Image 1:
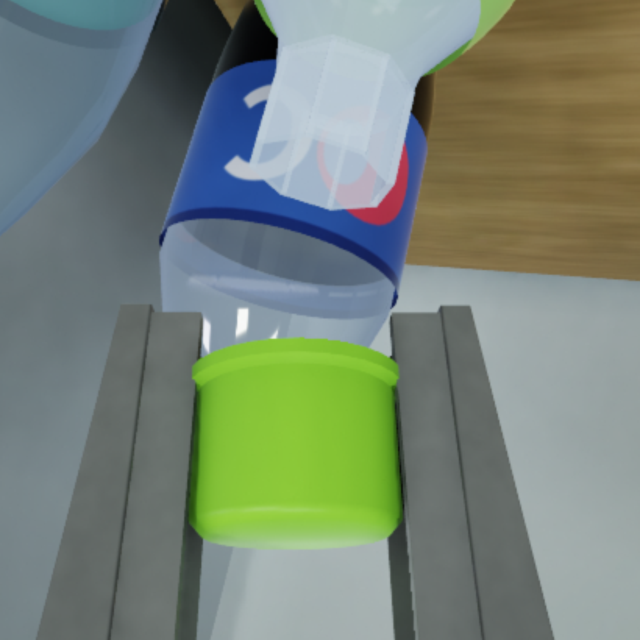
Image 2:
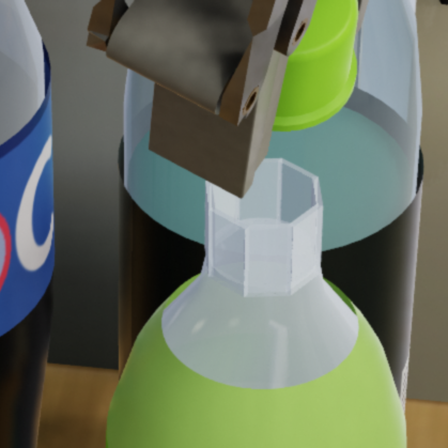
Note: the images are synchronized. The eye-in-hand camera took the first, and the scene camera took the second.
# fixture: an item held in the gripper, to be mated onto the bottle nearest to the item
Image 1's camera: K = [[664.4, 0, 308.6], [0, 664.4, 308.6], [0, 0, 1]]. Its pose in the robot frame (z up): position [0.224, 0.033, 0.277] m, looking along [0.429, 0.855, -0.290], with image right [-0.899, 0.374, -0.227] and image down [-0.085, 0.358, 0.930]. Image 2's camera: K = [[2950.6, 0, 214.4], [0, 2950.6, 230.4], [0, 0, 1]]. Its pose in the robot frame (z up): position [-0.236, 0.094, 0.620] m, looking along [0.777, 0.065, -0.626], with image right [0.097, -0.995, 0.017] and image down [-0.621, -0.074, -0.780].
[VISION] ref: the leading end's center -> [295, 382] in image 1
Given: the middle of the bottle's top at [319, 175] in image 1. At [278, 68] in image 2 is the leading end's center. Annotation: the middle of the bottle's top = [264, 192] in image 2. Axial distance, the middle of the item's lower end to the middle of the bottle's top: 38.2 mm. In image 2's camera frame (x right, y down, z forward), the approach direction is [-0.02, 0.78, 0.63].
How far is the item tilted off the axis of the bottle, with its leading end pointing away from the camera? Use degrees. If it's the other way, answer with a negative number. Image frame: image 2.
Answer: 17
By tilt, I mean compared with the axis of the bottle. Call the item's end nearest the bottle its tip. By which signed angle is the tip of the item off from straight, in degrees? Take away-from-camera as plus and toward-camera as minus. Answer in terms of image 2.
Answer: +17°
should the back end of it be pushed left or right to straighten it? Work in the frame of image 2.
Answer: left
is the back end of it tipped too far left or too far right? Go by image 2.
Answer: right
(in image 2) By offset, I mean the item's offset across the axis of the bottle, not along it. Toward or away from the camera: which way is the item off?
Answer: Toward the camera
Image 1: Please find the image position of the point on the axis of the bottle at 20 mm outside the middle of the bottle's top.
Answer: [293, 277]
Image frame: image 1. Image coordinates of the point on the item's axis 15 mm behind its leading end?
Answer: [295, 479]
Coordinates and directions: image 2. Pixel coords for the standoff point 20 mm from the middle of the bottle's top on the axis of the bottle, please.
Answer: [266, 119]
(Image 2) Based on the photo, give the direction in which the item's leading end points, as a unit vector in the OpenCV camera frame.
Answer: [-0.05, 0.57, 0.82]
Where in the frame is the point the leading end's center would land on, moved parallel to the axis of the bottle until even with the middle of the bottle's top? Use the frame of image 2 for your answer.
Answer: [272, 211]
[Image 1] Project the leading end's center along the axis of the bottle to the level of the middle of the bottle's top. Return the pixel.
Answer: [347, 168]
